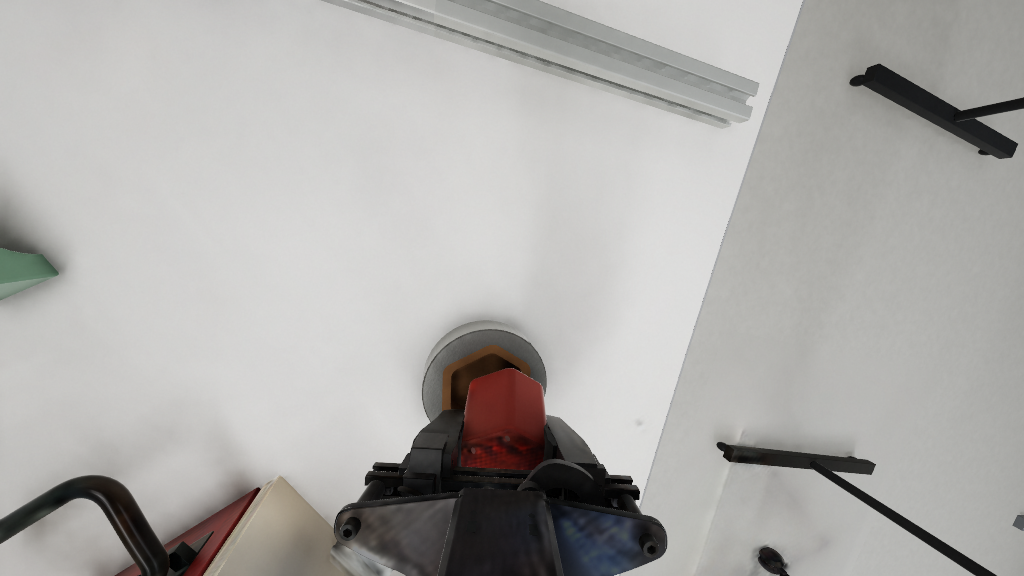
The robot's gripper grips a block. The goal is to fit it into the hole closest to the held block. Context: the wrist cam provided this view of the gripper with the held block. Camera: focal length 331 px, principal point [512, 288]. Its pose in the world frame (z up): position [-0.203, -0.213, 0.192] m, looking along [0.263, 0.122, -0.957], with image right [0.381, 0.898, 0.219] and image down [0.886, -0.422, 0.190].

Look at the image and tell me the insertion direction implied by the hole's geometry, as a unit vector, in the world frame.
[0.00, 0.00, -1.00]
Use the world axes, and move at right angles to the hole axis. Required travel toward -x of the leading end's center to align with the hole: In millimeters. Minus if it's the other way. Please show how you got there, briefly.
Move to the right ≈ -8.5 mm, along [0.10, 0.99, 0.00]
Move further from the camera ≈ -3.2 mm, along [0.99, -0.10, 0.00]
x: -8.5 × 0.1 + -3.2 × 0.99 = -4.0 mm
Answer: +4.0
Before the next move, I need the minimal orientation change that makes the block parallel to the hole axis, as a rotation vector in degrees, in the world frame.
[-18, -8, 0]
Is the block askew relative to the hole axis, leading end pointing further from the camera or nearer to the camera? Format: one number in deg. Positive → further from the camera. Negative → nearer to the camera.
-10
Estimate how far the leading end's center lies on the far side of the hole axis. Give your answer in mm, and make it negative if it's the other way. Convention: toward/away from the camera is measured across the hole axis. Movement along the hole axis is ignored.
+3.2
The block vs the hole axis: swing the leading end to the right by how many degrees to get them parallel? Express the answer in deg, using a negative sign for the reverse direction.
-17
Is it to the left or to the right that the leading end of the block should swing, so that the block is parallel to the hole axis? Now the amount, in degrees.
Left, 17 deg
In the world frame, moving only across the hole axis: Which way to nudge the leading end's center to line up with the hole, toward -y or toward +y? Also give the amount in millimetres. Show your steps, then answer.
Move to the right ≈ -8.5 mm, along [0.10, 0.99, 0.00]
Move further from the camera ≈ -3.2 mm, along [0.99, -0.10, 0.00]
y: -8.5 × 0.99 + -3.2 × -0.1 = -8.1 mm
Answer: -y, 8.1 mm
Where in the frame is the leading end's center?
[505, 396]
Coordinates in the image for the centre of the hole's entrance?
[487, 389]
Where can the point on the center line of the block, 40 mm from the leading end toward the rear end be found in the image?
[503, 461]
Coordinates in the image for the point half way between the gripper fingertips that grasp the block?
[503, 436]
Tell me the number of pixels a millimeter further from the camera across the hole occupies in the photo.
1.6
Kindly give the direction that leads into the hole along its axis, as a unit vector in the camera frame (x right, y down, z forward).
[-0.22, -0.19, 0.96]
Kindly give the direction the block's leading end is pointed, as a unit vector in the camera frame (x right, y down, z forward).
[0.01, -0.43, 0.90]
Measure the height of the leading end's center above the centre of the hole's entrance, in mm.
8.9 mm
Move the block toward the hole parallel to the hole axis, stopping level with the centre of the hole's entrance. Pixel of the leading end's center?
[502, 389]
